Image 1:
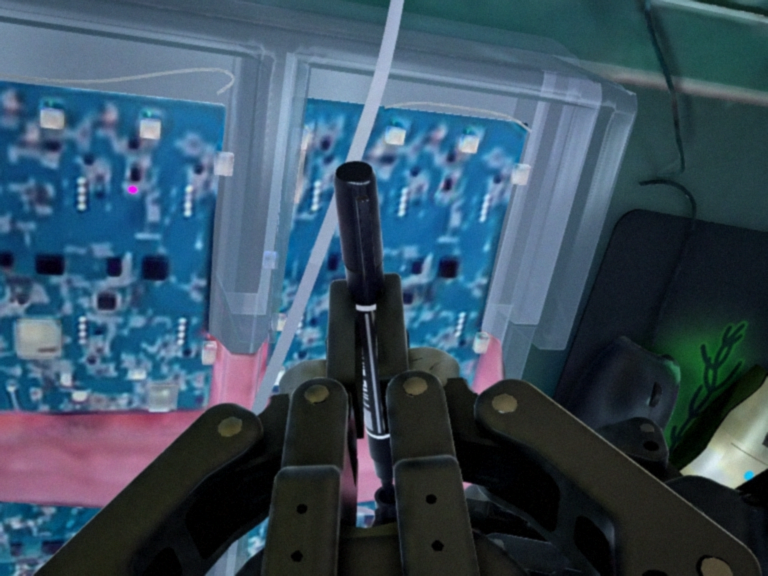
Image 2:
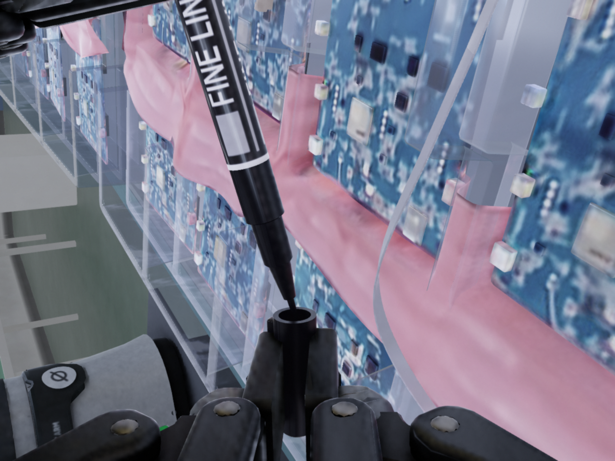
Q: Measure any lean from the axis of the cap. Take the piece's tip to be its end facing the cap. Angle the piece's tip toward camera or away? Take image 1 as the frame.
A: toward
